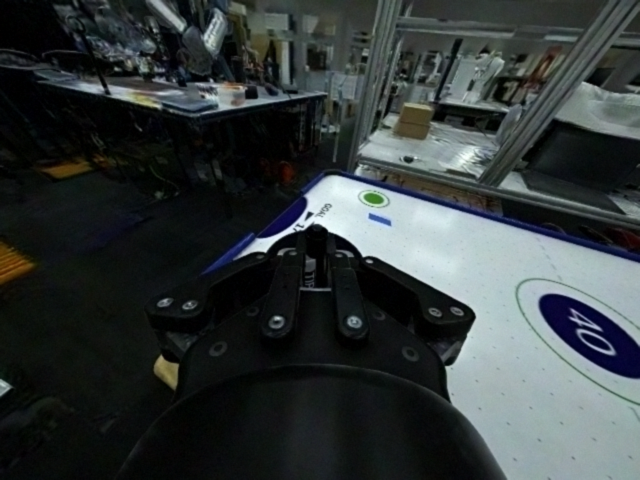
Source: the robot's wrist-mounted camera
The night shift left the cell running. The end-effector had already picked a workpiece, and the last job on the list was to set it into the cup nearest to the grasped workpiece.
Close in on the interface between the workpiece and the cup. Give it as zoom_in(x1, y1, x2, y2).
zoom_in(180, 190, 400, 410)
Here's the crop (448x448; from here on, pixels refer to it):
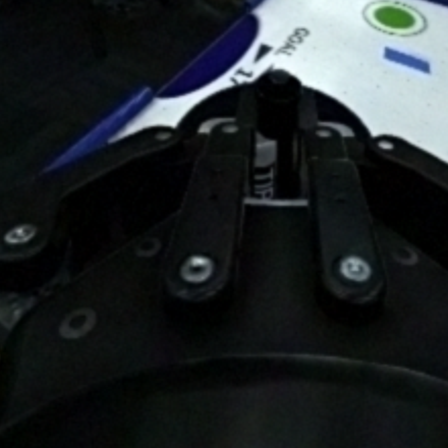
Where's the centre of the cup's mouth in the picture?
(275, 150)
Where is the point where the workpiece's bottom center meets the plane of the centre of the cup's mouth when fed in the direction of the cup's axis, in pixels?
(275, 134)
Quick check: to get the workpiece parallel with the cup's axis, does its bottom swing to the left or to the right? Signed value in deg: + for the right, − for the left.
-0.8
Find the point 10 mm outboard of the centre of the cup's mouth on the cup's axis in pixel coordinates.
(276, 134)
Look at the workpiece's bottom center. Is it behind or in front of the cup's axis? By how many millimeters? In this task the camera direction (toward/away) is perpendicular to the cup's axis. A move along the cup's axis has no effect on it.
behind, 8.6 mm
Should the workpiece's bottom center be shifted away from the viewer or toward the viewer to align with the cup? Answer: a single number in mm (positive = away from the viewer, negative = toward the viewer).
-8.6
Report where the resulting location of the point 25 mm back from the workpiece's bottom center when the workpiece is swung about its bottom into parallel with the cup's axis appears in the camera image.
(279, 82)
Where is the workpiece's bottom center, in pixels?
(275, 127)
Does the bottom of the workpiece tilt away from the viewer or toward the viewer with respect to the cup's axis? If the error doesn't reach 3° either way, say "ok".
ok
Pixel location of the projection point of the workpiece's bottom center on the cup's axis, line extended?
(276, 143)
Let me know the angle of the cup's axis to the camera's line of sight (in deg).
38.5°
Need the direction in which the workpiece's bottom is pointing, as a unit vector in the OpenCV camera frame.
[-0.07, 0.73, 0.68]
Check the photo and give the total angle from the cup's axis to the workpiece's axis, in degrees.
1.4°
